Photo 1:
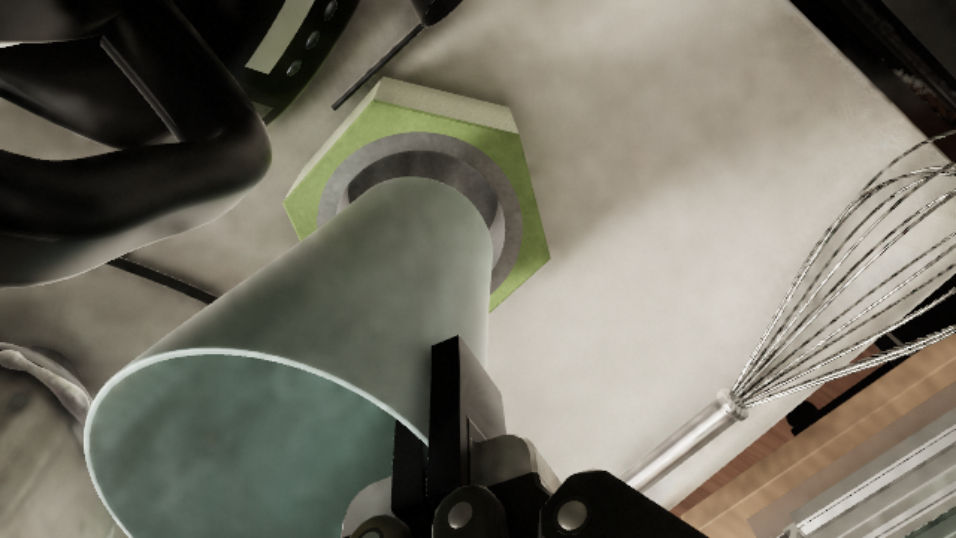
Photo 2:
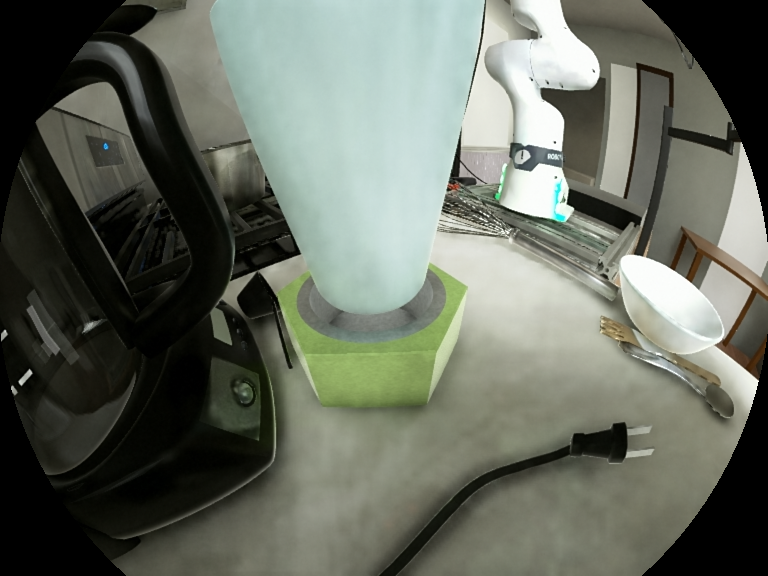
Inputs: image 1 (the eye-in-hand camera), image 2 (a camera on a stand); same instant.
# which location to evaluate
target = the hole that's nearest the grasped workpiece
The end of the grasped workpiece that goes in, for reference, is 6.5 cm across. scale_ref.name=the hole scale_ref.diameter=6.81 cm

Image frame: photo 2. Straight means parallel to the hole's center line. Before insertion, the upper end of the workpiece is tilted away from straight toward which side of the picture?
Left
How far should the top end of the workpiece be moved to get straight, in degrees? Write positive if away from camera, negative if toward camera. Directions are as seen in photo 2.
+12°
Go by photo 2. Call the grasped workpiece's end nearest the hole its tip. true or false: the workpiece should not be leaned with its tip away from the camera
true
